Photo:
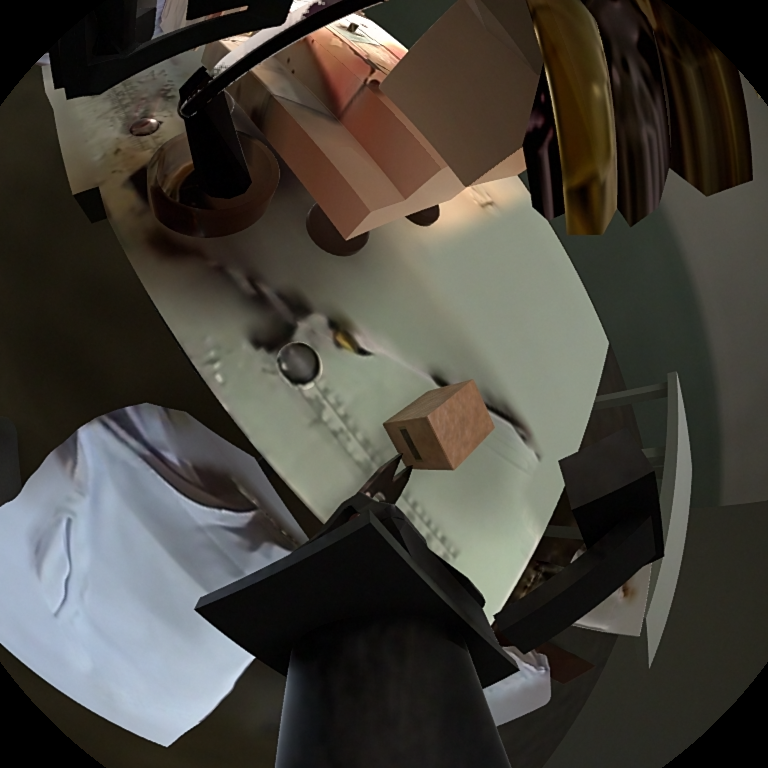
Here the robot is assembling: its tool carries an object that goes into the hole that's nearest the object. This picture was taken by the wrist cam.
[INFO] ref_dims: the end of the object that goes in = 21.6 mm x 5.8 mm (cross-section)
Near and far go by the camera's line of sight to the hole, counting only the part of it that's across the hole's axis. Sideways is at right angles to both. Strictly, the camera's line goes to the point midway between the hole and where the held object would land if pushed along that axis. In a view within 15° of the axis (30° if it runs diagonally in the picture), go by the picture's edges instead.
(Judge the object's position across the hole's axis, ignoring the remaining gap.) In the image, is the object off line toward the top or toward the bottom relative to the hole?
Toward the bottom

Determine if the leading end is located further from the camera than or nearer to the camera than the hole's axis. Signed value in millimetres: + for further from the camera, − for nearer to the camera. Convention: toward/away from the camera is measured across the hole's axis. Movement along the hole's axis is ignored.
11.8

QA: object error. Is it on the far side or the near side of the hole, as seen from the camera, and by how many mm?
Far side, 11.8 mm

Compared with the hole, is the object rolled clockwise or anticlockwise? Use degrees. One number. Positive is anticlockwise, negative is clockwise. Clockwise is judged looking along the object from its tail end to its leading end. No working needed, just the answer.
3

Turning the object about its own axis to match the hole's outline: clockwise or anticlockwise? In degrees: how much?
Clockwise, 3°

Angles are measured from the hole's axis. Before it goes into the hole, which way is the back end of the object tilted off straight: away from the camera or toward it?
The back end is tilted 3° toward the camera.

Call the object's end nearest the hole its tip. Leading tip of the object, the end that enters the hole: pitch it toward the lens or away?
Toward the lens

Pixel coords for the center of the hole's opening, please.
[410, 444]

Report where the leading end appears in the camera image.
[405, 459]

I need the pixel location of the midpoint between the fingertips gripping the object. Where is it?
[367, 512]

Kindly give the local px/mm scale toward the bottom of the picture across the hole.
1.6

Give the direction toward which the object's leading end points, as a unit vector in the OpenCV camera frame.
[0.54, -0.55, 0.64]

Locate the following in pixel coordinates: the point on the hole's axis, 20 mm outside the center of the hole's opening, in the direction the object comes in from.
[388, 462]

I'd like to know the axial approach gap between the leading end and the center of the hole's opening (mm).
2.8 mm

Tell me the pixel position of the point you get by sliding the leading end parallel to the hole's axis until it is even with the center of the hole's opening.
[408, 457]
